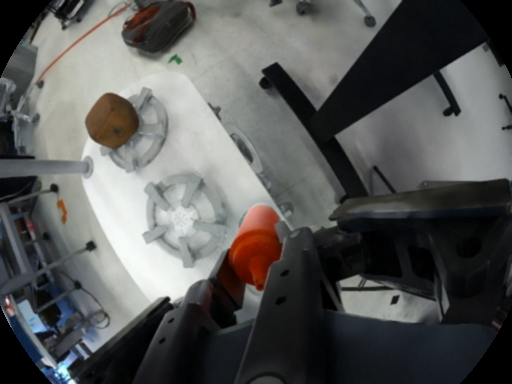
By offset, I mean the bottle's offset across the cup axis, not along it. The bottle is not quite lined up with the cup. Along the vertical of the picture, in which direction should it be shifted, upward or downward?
Downward
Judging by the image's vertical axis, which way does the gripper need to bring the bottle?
Down
